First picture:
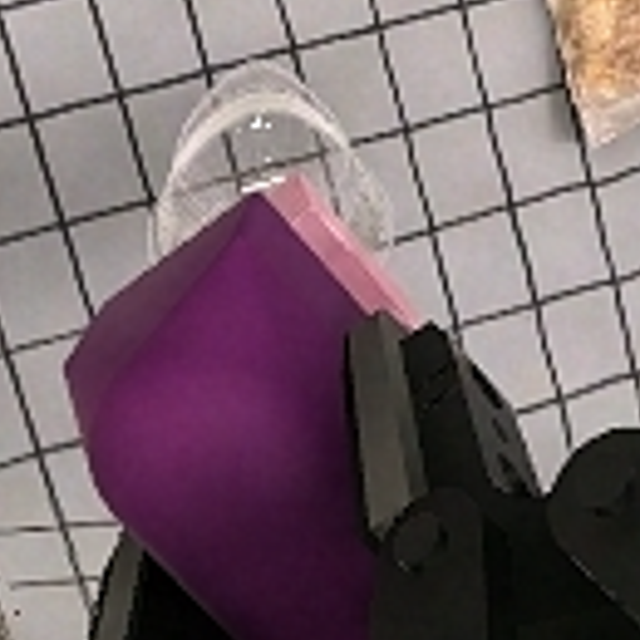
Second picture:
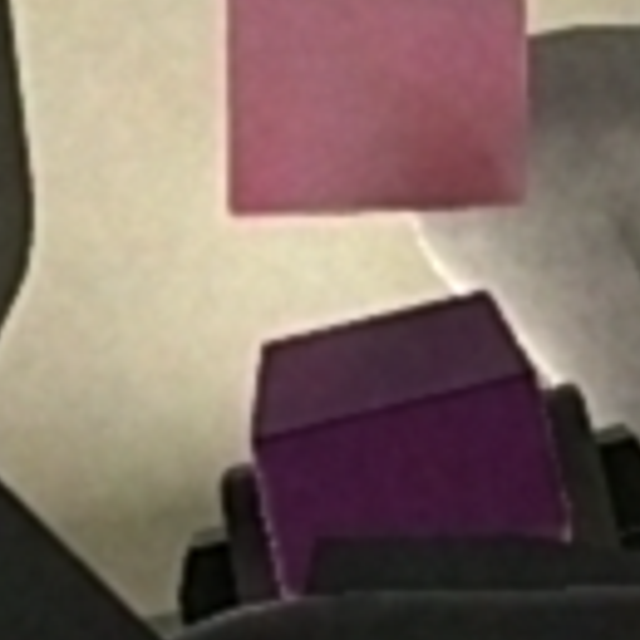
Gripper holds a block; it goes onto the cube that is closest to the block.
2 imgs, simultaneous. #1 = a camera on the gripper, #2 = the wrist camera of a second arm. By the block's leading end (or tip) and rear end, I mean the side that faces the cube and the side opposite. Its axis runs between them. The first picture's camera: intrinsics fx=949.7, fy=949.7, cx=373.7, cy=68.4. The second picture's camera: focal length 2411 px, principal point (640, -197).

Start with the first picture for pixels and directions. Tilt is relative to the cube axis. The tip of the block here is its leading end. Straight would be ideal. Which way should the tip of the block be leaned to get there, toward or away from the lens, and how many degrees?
Away from the lens, 7.6°
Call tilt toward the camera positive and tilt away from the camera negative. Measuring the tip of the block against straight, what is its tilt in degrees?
+7.6°
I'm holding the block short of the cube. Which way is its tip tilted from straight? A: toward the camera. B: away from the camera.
A
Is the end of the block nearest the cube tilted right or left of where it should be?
right
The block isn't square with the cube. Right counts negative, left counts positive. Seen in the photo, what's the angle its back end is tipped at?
8.0°
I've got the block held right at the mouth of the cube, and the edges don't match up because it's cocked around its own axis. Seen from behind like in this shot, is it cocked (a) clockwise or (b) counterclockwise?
a
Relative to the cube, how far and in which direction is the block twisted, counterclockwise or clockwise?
It's twisted 1.8° clockwise.
